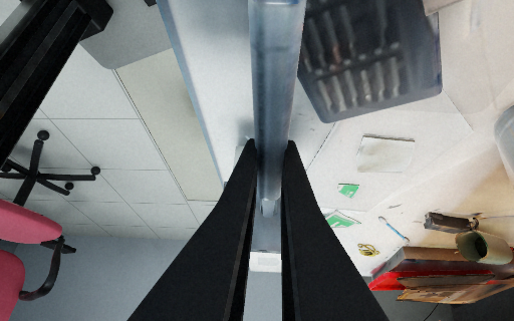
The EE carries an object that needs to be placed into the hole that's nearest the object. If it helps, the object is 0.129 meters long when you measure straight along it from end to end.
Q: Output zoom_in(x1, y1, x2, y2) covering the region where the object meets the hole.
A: zoom_in(200, 180, 310, 290)
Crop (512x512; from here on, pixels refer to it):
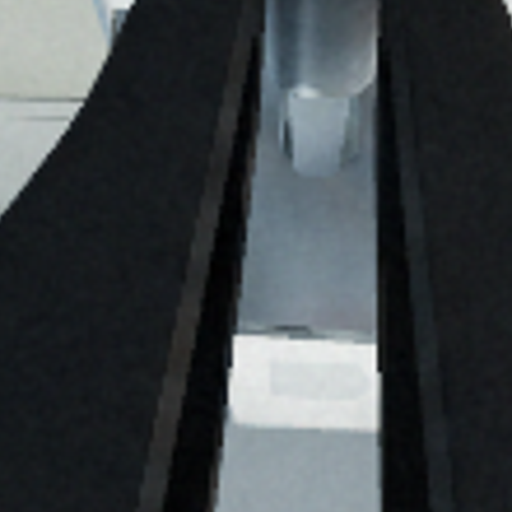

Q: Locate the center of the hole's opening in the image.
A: (319, 124)

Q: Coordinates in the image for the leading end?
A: (316, 156)

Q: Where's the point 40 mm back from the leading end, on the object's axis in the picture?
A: (322, 15)

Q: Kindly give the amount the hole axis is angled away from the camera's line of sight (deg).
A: 10 deg

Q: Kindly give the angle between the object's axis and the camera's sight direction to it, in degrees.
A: 19 deg

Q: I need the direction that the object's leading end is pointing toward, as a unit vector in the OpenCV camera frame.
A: [0.02, 0.47, 0.88]

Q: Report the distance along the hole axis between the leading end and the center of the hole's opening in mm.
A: Unclear from nearly end-on: about 0 to 18 mm. A side view would help.

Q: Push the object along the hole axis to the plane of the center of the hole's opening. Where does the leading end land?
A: (317, 172)

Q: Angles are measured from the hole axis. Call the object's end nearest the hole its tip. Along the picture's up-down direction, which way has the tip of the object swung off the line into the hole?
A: Downward

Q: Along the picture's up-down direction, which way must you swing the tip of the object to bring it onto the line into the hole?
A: Upward

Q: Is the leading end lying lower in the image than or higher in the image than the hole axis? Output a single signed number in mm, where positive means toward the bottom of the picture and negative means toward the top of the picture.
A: 6.0

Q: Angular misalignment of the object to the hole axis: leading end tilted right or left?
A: Left

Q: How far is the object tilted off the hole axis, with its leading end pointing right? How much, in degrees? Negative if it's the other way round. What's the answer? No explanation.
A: -2
